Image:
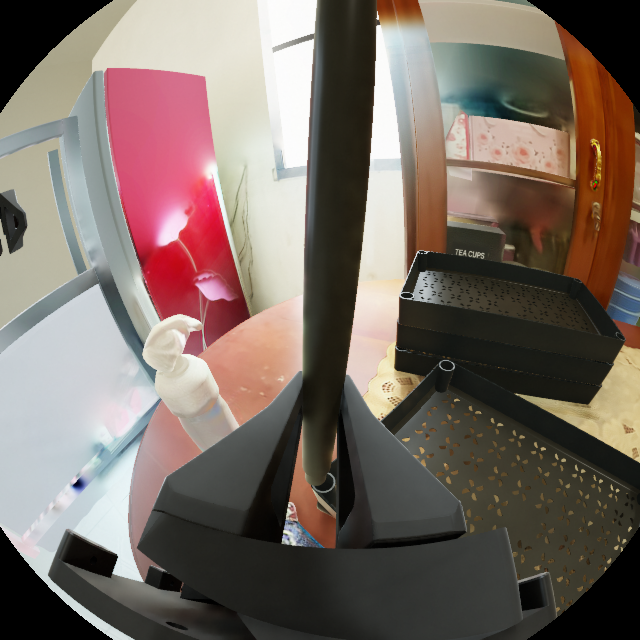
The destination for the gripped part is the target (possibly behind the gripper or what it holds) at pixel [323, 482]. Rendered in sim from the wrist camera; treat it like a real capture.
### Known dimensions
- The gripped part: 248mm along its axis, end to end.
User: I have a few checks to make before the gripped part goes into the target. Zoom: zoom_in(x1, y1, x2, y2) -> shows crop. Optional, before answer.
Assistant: zoom_in(260, 430, 360, 530)
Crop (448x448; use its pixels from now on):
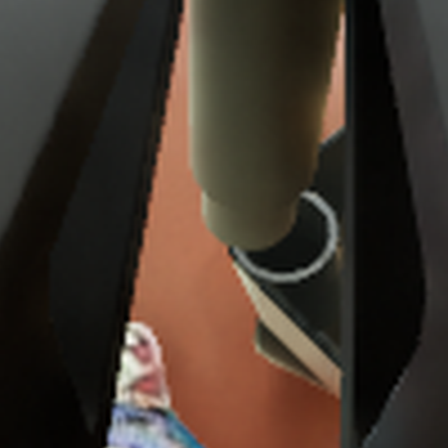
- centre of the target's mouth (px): [284, 234]
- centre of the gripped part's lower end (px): [248, 210]
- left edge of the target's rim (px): [241, 244]
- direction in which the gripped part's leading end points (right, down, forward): [-0.05, 0.85, 0.52]
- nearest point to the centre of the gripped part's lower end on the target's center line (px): [271, 182]
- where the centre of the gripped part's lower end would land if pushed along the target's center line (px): [263, 260]
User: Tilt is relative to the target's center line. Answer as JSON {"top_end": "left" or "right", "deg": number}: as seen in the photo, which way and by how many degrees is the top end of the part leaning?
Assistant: {"top_end": "right", "deg": 8}
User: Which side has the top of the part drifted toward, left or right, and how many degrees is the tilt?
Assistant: Right, 8°
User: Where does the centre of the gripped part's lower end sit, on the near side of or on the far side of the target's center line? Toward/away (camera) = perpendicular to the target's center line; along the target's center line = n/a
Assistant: near side
